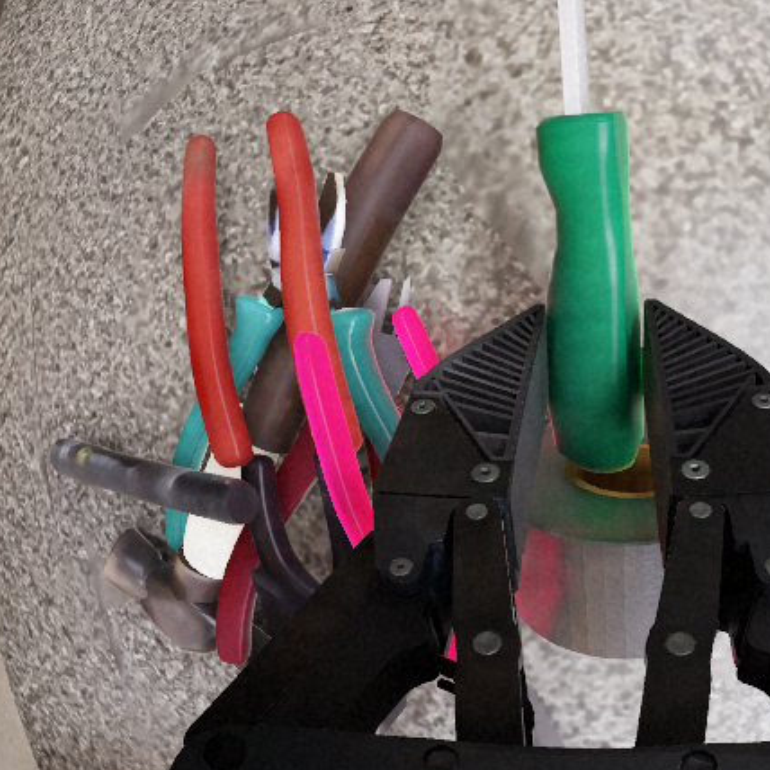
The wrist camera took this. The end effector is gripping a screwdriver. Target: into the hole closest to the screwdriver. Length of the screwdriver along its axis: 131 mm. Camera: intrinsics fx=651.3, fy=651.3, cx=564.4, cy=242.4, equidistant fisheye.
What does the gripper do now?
Tilt the screwdriver's back end 4° away from the camera, pivoting on its leading end. Move the screwdriver 7 mm right. Then guide it straight in.
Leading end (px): [604, 462]
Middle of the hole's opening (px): [627, 468]
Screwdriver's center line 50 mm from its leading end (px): [594, 292]
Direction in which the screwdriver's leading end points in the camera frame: [0.07, 0.97, 0.22]
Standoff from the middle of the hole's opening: 2 mm
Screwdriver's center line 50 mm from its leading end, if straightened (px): [595, 289]
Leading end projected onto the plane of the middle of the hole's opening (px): [604, 469]
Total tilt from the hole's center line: 4°
